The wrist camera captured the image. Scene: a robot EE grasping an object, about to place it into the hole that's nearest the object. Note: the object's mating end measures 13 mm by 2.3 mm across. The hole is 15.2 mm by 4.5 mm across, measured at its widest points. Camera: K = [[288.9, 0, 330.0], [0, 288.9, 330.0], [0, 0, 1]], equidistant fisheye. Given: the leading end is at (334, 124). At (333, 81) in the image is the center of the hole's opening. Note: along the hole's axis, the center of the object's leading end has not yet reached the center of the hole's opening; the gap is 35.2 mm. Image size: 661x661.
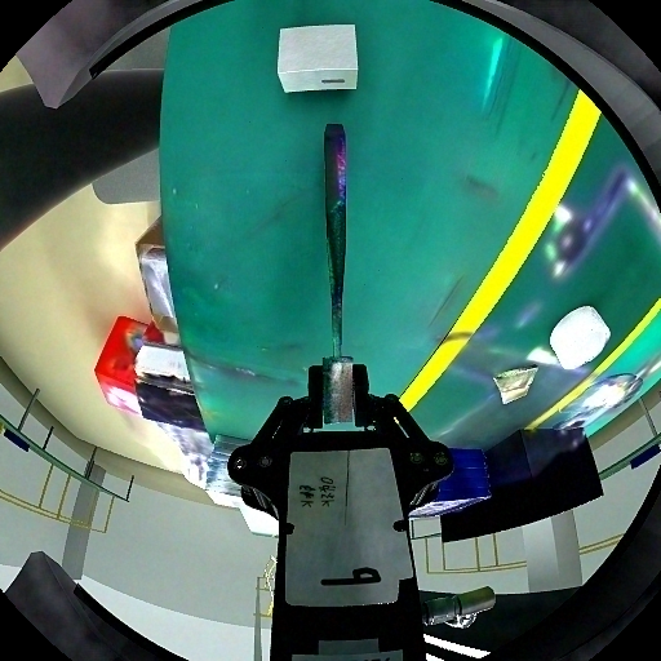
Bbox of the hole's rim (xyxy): [321, 79, 345, 83]
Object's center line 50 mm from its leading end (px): (335, 195)
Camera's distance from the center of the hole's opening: 21.2 cm
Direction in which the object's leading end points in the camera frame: [-0.01, -0.99, -0.12]
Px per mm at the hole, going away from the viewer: 0.8
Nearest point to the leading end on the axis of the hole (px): (334, 124)
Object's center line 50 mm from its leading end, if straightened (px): (336, 198)
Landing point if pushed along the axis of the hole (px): (333, 81)
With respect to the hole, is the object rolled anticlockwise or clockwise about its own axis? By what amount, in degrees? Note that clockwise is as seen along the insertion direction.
Hard to tell from this view: somewhere between 28° clockwise and 1° anticlockwise. A closer look or another angle would help.
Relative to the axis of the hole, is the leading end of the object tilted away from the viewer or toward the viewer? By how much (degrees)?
Away, 8°
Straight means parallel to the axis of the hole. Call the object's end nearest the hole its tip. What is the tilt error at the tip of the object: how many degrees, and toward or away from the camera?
8° away from the camera
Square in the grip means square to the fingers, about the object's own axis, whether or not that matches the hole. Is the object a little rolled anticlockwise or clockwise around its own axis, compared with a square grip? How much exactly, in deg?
Unclear from this view: probably between 14° clockwise and 15° anticlockwise. I'd look again from closer, or from another side.
